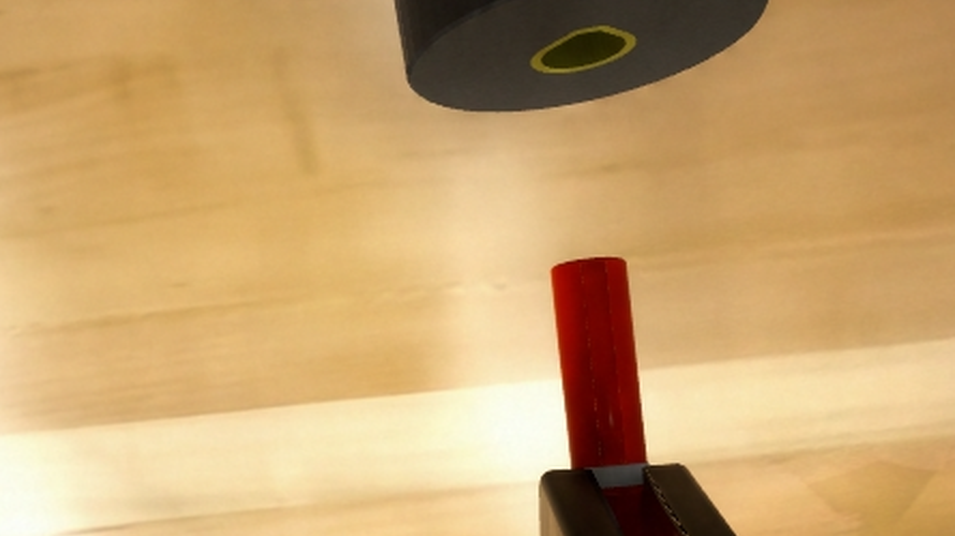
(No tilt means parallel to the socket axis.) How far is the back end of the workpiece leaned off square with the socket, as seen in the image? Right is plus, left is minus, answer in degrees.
-4°

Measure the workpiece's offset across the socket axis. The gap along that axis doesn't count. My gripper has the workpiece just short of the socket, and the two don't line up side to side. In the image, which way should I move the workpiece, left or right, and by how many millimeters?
Right, 4.9 mm

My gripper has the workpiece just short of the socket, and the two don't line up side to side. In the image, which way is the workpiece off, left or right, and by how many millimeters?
Left, 4.9 mm
